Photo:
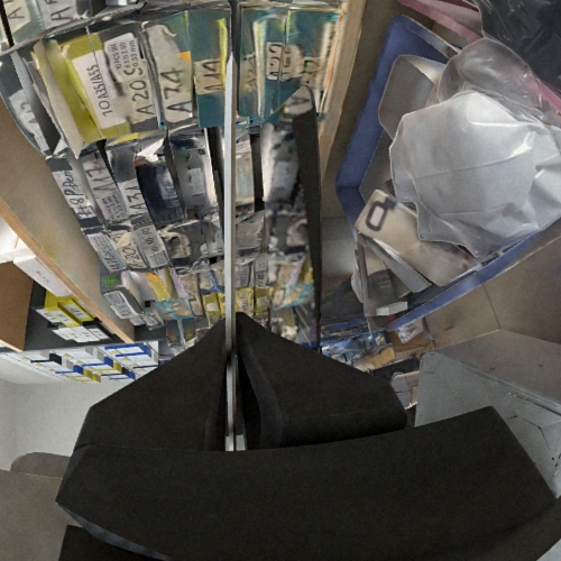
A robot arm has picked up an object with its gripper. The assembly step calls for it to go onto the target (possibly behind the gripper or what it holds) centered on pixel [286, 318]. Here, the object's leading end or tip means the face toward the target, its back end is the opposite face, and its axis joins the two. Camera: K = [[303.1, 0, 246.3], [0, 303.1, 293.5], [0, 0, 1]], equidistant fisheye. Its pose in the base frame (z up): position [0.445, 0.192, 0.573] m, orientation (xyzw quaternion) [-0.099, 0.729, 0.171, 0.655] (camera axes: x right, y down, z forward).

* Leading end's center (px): [233, 339]
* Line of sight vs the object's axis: 89°
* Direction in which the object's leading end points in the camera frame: [1.00, -0.01, 0.07]
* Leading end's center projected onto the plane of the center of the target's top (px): [291, 331]

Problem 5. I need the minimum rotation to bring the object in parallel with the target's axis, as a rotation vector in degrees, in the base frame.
[-5, -3, 0]

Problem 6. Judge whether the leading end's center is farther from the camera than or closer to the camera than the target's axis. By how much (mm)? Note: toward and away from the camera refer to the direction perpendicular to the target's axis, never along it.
Can't tell exactly from this view: somewhere between 10.0 mm closer and 2.0 mm farther. A closer look or another angle would help.

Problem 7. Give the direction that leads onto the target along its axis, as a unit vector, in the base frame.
[0.00, 0.00, -1.00]

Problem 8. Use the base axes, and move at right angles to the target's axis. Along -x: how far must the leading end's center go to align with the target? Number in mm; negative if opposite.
-9.4

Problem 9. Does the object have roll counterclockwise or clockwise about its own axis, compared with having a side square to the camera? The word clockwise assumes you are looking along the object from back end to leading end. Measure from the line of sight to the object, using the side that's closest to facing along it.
Clockwise

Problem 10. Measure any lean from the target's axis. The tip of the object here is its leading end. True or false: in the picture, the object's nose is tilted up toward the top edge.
False

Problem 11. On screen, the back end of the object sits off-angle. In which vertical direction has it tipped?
Up
